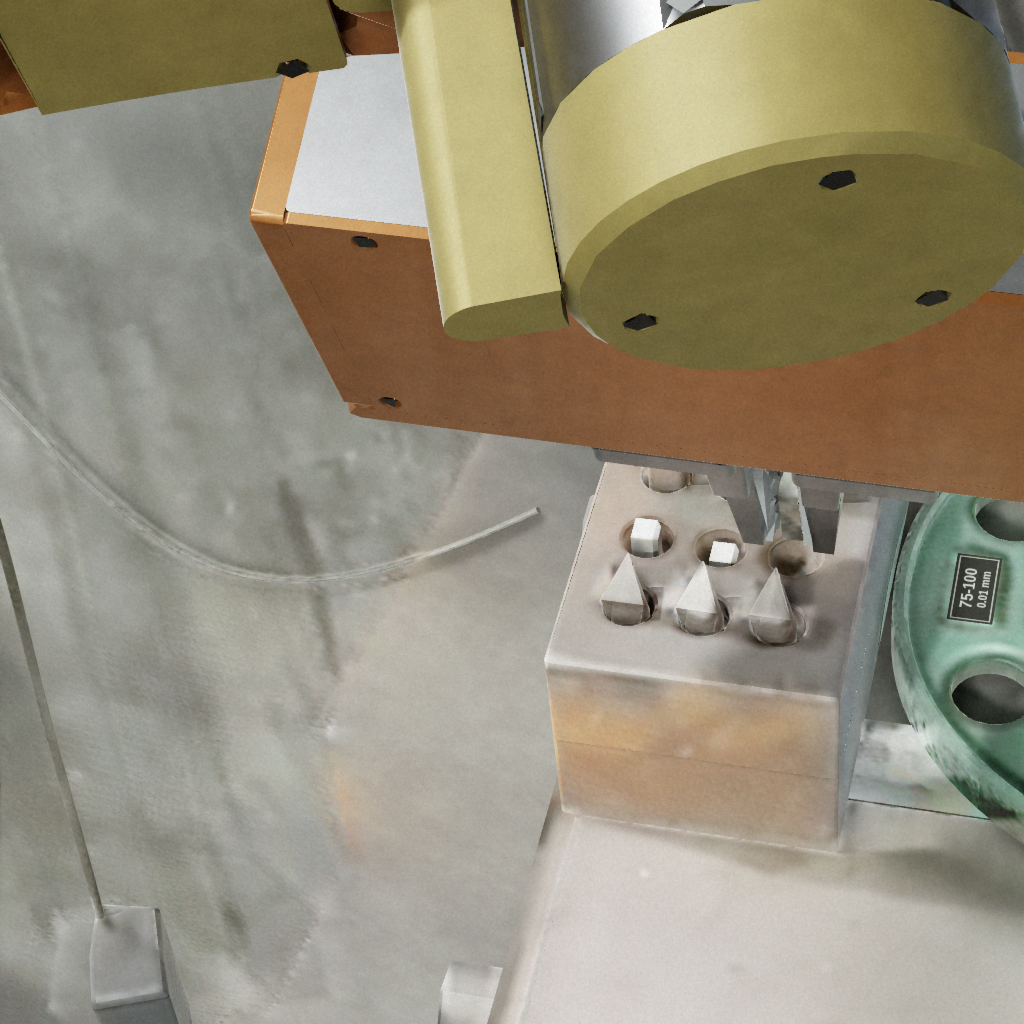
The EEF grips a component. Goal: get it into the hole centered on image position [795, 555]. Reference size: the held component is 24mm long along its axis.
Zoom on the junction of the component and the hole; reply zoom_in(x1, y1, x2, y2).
zoom_in(680, 340, 980, 640)
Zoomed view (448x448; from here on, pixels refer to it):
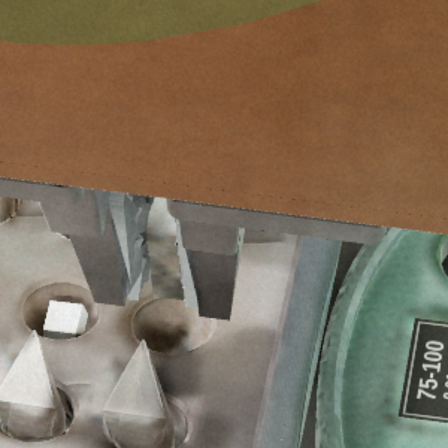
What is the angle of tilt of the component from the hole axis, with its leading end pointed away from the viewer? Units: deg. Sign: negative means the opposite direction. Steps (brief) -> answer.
If it were straight, the component would be seen about 43° from end-on
It's seen about 23° from end-on
Its upper end leans 43 - 23 = 20° toward the viewer, so its leading end points away from the viewer
So: 20
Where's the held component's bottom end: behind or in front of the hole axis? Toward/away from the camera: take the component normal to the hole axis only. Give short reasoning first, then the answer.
Leading end at (176, 280), hole at (172, 322)
Gap along the axis ≈ 15.8 mm
Pushed straight in, it lands at (176, 351)
Its miss has a component of 29.8 px toward the viewer
Scale that way ≈ 4.98 px/mm
Offset = 29.8 / 4.98 = 6.0 mm
So: In front
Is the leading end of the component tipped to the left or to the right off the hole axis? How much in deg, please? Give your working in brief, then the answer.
Leading end at (176, 280)
20 mm back along its center line: (170, 225)
If it were straight, that would be at (176, 185)
The difference has a component of 5.5 px to the left
At about 7.07 px/mm, that's 5.5 / 7.07 = 0.8 mm
Its upper end leans asin(0.8 / 20) = 2° that way, so its leading end points to the right
So: 2° right
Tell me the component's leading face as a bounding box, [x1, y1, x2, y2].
[153, 259, 199, 301]
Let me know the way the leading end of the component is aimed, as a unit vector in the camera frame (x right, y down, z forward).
[0.14, 0.39, 0.91]
